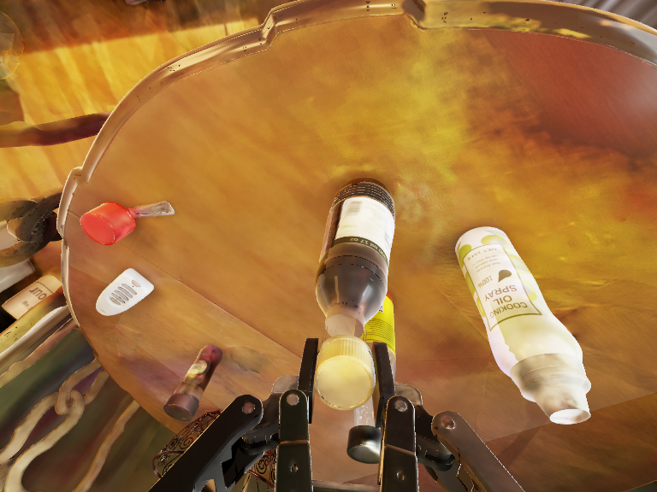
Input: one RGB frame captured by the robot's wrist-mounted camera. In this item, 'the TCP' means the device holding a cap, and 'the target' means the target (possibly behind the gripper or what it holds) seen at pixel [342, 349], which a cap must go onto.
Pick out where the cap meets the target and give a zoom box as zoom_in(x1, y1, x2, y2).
zoom_in(270, 310, 390, 430)
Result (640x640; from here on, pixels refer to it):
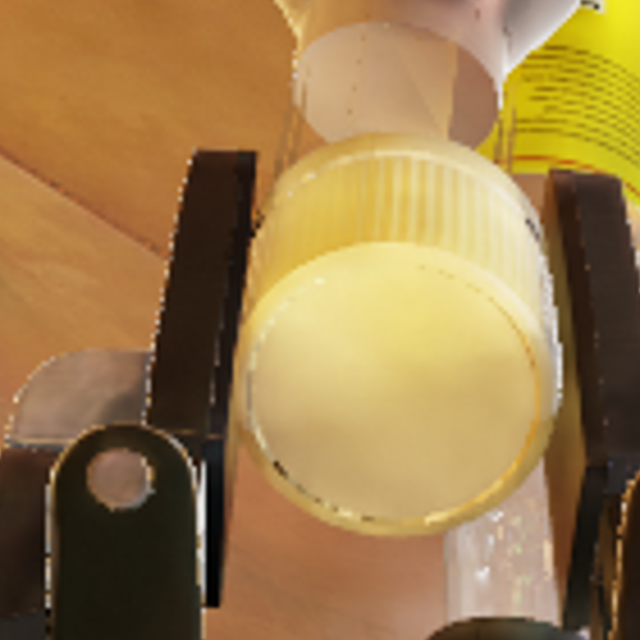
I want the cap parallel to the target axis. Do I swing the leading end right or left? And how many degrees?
right, 4°
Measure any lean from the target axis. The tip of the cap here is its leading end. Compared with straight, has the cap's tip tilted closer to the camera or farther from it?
Farther from the camera.
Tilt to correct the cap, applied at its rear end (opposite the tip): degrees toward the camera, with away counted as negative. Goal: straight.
-21°
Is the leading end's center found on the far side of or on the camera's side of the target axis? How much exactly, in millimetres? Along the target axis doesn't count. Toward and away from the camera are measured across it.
camera's side, 0.7 mm
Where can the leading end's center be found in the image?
(395, 273)
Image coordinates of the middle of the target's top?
(387, 211)
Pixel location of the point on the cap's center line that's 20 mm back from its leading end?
(393, 398)
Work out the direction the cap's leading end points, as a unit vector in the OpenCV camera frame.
[0.06, -0.21, 0.98]
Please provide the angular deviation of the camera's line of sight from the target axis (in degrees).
53°
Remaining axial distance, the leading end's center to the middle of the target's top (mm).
8.2 mm
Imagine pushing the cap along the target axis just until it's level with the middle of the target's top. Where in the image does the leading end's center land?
(404, 210)
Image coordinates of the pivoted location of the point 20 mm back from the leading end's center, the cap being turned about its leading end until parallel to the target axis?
(372, 452)
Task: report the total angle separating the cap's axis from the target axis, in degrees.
21°
